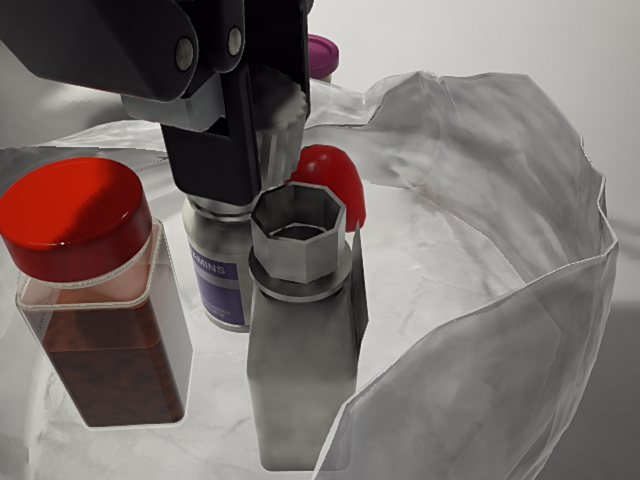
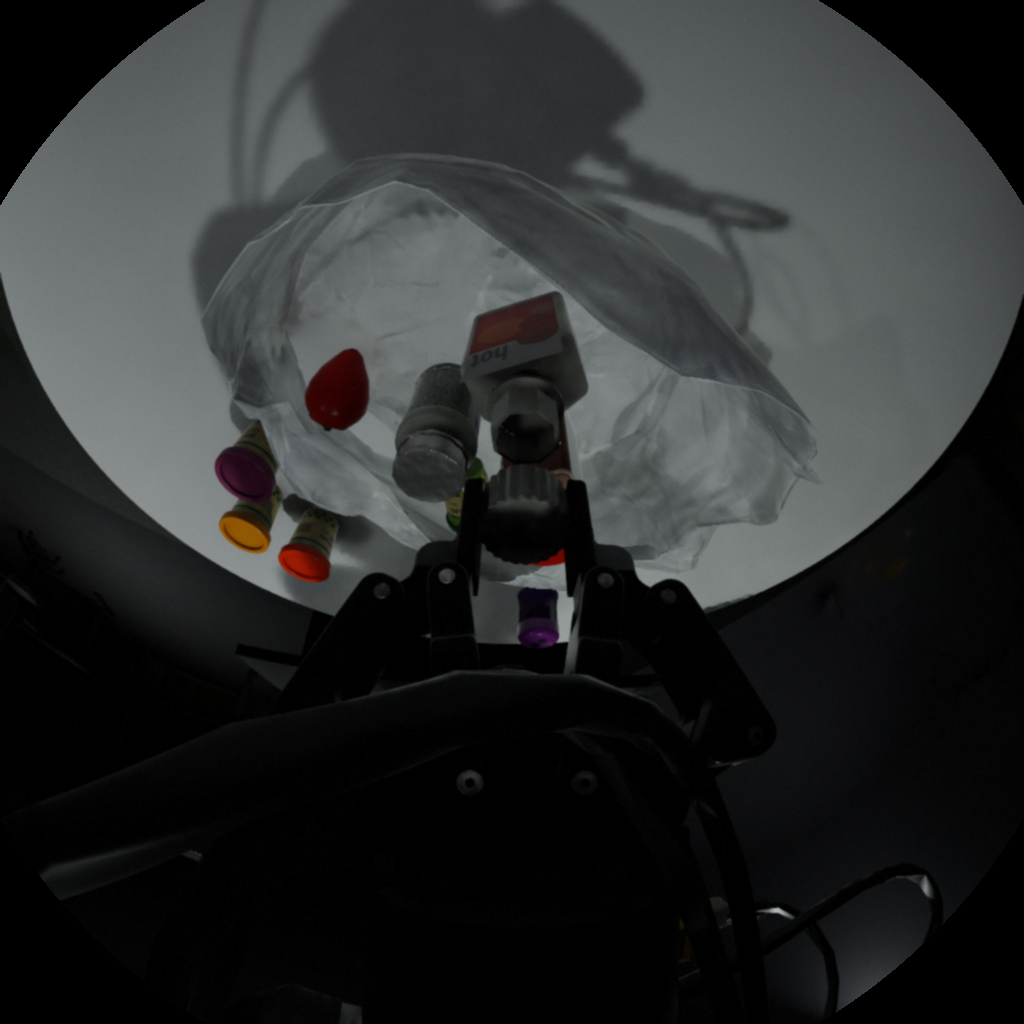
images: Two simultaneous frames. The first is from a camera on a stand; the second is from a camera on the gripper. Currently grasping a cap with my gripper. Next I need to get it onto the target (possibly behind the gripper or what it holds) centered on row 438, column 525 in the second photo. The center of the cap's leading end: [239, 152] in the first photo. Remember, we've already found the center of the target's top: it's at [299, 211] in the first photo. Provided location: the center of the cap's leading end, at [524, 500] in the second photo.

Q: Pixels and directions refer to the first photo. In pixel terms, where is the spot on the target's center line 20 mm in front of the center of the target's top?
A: [297, 153]

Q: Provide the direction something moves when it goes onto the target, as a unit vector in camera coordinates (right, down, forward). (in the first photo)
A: [0.00, 0.72, 0.70]

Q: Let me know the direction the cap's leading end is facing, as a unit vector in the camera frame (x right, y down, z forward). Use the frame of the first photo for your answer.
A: [-0.16, 0.67, 0.73]

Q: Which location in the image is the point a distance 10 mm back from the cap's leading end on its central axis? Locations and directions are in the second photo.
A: [524, 517]

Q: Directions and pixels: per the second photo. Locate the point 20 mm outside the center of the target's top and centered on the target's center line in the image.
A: [525, 473]

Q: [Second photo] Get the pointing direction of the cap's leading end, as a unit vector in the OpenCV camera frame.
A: [0.02, -0.62, 0.79]

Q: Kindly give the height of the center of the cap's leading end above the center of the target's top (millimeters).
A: 16.6

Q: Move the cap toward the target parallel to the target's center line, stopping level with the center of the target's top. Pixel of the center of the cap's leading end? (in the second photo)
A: [524, 471]

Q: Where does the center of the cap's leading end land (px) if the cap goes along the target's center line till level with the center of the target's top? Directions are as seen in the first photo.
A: [244, 198]

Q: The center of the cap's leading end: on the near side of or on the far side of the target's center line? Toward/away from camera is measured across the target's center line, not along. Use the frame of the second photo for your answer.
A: Far side

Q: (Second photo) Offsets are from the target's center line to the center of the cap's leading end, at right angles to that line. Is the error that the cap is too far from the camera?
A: Yes

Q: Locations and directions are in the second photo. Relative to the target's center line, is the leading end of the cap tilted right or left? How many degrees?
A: 0°

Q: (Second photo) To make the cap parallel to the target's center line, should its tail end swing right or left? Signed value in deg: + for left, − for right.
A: 0

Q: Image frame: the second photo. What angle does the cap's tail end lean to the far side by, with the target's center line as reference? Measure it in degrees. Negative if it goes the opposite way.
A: -10

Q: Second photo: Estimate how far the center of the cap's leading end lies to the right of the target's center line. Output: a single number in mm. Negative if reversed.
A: -0.4
